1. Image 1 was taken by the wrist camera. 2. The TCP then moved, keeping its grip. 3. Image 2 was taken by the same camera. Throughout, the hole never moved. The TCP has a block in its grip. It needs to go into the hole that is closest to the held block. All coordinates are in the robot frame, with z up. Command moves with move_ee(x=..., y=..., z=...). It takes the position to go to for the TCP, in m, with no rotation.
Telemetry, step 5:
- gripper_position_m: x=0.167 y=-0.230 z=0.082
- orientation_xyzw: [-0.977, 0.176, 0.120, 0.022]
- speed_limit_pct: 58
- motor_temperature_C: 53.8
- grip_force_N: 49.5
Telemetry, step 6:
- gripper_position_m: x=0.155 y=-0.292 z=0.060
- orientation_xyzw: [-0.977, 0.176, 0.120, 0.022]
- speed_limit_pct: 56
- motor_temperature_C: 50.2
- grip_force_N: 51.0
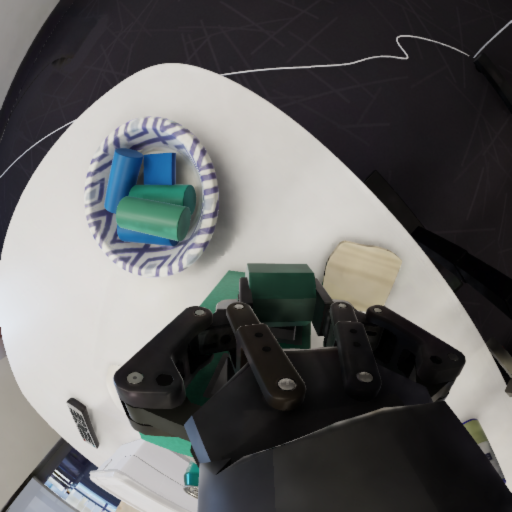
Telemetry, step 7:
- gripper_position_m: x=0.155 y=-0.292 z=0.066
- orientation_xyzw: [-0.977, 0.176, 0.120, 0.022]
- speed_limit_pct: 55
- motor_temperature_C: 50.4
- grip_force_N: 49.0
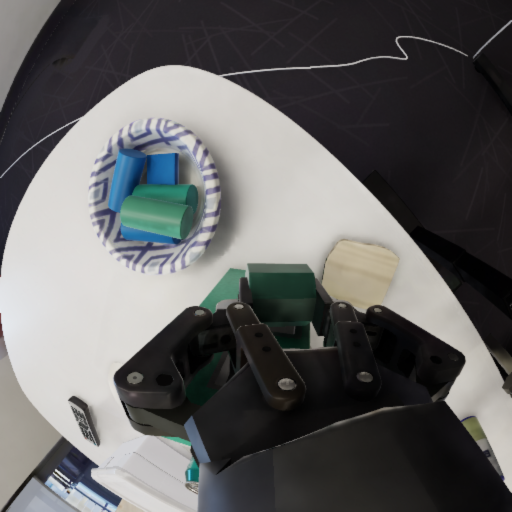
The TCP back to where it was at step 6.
move_ee(x=0.155, y=-0.292, z=0.060)
